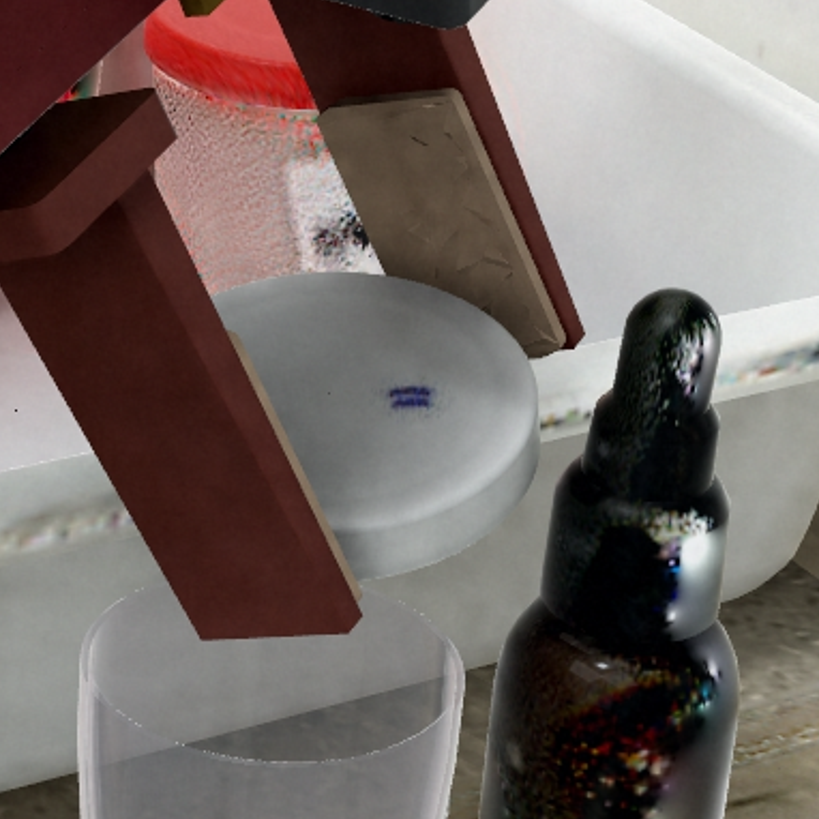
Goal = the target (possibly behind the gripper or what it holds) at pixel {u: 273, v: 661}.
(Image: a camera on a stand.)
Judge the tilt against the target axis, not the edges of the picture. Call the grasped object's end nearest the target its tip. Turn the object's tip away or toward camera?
toward
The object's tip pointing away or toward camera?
away
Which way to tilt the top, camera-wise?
Away from the camera.
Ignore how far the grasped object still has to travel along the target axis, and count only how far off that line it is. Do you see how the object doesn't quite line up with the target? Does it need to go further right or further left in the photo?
It needs to go further left.
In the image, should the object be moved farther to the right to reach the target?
No
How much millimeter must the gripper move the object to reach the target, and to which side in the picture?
4.8 mm to the left
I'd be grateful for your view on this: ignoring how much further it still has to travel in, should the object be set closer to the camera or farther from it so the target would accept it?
closer
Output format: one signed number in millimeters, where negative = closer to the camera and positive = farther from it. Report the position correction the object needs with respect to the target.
-9.9
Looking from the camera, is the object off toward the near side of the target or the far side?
Far side
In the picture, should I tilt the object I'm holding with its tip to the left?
Yes
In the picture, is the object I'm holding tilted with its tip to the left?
No
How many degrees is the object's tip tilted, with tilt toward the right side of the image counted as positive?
6°
